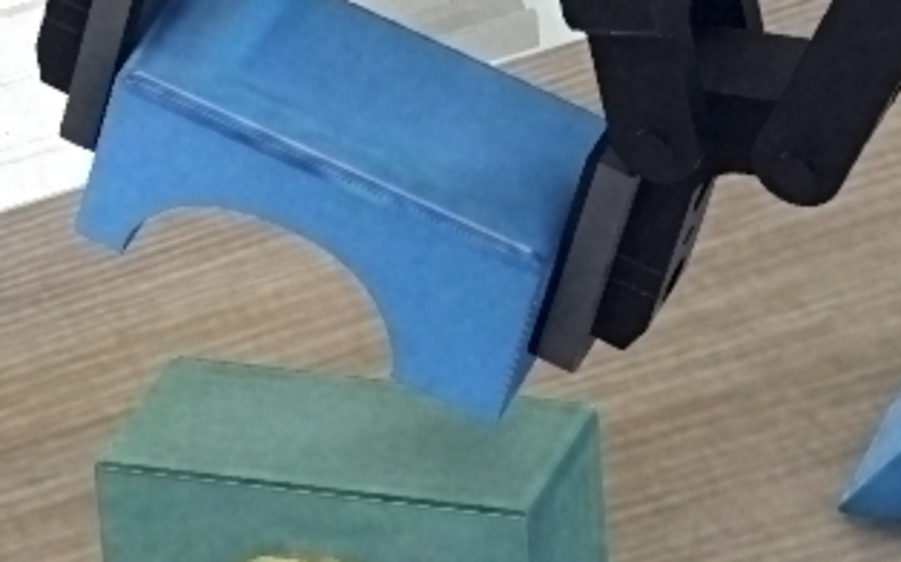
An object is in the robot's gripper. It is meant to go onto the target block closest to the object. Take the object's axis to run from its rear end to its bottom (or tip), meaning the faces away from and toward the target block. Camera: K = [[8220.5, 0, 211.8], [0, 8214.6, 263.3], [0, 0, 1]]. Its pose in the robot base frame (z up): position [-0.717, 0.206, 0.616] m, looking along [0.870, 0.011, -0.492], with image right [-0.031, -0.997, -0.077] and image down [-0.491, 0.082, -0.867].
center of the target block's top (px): [346, 432]
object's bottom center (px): [329, 257]
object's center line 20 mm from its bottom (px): [357, 152]
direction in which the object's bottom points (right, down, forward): [-0.17, 0.67, 0.72]
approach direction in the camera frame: [0.08, 0.87, 0.49]
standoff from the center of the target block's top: 27 mm
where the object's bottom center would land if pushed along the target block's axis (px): [343, 432]
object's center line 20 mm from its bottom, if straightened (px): [318, 123]
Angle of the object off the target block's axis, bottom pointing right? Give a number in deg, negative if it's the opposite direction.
-14
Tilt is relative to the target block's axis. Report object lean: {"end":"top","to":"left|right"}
{"end":"top","to":"right"}
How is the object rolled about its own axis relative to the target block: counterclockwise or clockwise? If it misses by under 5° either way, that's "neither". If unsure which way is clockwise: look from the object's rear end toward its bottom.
neither
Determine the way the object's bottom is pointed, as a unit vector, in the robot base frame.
[0.30, 0.23, -0.92]
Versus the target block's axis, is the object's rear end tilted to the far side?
no
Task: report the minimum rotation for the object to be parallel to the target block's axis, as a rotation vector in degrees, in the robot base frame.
[-14, 18, 0]
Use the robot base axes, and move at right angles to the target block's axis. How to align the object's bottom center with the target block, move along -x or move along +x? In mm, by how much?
0 mm
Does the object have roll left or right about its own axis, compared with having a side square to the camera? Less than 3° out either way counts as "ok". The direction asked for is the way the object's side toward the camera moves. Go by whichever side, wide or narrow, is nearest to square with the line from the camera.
left
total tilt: 22°
